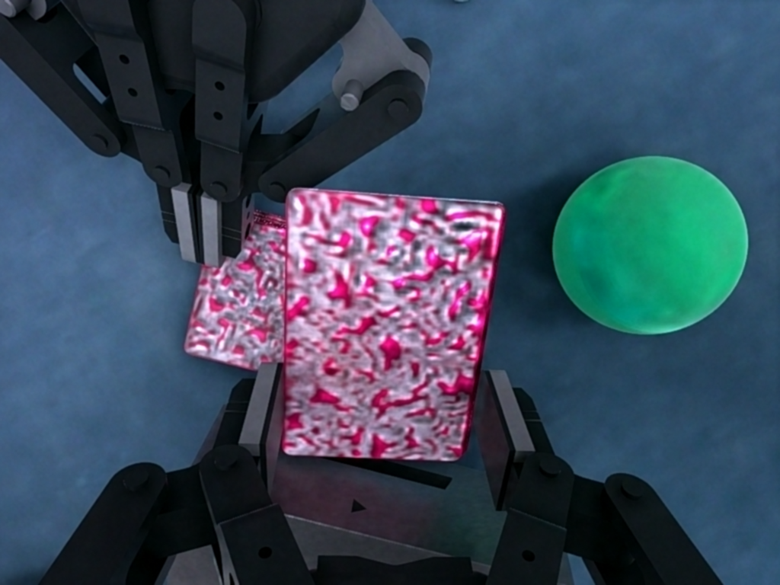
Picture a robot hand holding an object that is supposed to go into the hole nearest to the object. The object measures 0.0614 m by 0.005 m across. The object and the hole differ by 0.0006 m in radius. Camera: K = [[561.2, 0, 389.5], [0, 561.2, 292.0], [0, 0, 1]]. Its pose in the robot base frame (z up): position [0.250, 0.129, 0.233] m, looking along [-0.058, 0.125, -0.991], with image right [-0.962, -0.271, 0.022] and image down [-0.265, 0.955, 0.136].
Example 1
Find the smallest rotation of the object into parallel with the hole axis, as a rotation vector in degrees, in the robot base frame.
[-5, -4, -10]
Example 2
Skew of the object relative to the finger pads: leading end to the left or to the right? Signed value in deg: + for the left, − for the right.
1
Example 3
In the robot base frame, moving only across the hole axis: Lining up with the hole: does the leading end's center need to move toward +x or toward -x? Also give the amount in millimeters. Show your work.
Move to the right ≈ -3.3 mm, along [-0.99, 0.05, 0.13]
Move away from the viewer ≈ 1.7 mm, along [-0.14, -0.35, -0.92]
x: -3.3 × -0.99 + 1.7 × -0.14 = 3.0 mm
So: +x, 3.0 mm
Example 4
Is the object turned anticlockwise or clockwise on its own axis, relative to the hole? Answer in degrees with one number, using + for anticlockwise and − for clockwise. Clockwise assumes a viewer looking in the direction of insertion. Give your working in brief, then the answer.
Across its leading end, its midline runs from [288, 454] to [463, 459]
Matched to the hole, that would run from [289, 447] to [464, 466]
So it's rolled about 6° anticlockwise
So: 6
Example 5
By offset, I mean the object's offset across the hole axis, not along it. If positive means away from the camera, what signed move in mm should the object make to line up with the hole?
+1.7 mm
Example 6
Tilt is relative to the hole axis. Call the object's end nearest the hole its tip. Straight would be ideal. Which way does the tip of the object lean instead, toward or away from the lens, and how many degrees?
Toward the lens, 3°
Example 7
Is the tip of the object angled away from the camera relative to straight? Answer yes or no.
no
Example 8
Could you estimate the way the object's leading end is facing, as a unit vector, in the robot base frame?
[-0.19, 0.94, -0.27]
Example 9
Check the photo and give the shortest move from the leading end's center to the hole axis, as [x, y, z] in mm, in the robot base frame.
[3.0, -0.8, -2.0]
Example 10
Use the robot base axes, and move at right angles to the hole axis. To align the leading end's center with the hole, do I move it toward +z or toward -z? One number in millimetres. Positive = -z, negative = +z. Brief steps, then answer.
Move to the right ≈ -3.3 mm, along [-0.99, 0.05, 0.13]
Move away from the viewer ≈ 1.7 mm, along [-0.14, -0.35, -0.92]
z: -3.3 × 0.13 + 1.7 × -0.92 = -2.0 mm
So: 2.0
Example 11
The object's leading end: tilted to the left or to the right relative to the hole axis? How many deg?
right, 11 degrees
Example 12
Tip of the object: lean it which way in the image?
Left
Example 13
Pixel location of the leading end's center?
[376, 456]
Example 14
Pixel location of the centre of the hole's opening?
[364, 461]
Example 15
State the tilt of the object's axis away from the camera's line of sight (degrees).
50 degrees
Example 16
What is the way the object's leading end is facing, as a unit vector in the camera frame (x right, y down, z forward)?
[-0.08, 0.91, 0.40]
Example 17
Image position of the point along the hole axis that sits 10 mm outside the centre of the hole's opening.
[371, 440]
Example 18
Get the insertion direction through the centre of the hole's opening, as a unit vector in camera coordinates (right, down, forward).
[-0.26, 0.84, 0.47]
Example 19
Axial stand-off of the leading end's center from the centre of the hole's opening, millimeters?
5.6 mm
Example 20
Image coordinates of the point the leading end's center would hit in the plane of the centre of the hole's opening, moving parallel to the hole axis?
[372, 468]
